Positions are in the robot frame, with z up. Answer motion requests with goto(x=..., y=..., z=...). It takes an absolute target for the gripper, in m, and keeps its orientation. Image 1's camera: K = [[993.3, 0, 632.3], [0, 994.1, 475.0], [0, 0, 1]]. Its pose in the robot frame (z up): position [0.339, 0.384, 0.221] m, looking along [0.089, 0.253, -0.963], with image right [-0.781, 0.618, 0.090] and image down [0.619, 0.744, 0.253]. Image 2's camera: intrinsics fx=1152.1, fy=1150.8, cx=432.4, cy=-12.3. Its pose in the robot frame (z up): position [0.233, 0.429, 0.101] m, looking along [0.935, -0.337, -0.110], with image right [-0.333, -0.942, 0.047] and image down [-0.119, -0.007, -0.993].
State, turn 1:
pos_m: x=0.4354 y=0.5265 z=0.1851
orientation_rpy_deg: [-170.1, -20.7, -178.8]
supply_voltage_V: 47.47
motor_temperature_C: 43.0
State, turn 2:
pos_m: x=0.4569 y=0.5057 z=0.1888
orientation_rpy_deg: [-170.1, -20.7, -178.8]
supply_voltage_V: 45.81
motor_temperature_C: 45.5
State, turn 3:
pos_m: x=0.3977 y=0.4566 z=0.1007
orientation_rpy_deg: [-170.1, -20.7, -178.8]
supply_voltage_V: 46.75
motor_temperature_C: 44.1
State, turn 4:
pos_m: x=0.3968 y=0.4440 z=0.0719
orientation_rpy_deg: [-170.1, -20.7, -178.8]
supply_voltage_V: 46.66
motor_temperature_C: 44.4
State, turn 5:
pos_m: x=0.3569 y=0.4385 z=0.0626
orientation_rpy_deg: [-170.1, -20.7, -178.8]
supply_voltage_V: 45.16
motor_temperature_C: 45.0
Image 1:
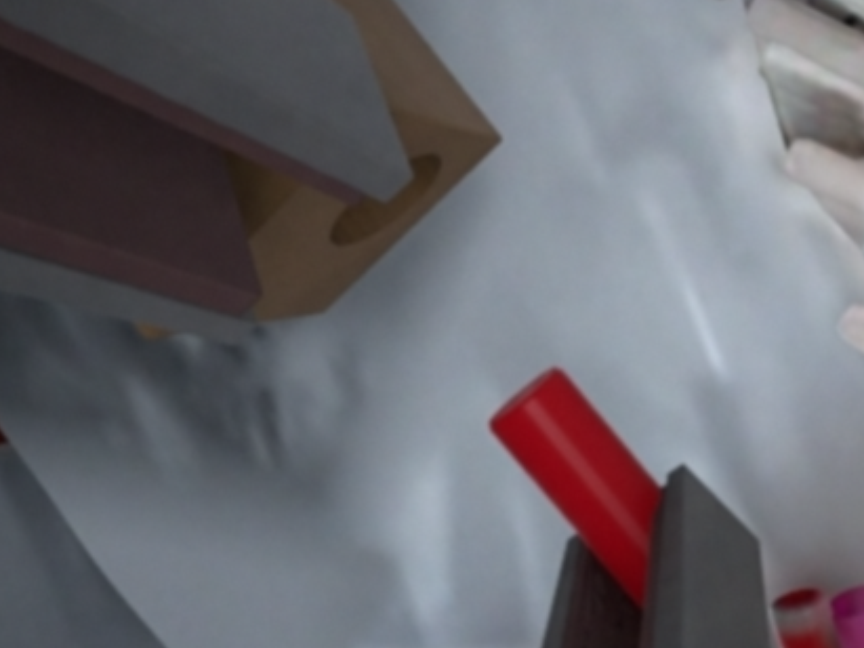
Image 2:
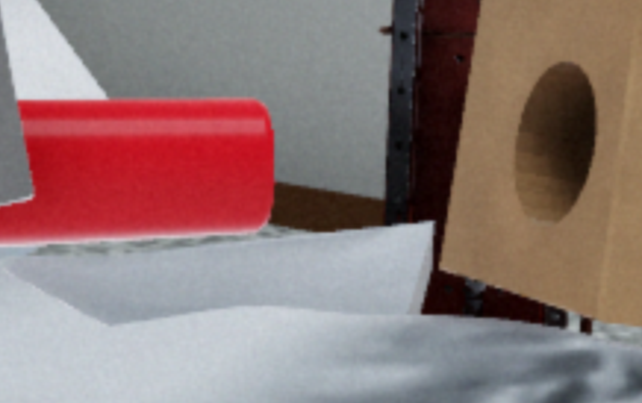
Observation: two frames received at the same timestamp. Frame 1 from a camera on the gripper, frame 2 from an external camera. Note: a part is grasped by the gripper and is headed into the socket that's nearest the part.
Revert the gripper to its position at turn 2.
goto(x=0.4569, y=0.5057, z=0.1888)
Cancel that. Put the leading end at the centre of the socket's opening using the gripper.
goto(x=0.3535, y=0.4041, z=0.0647)
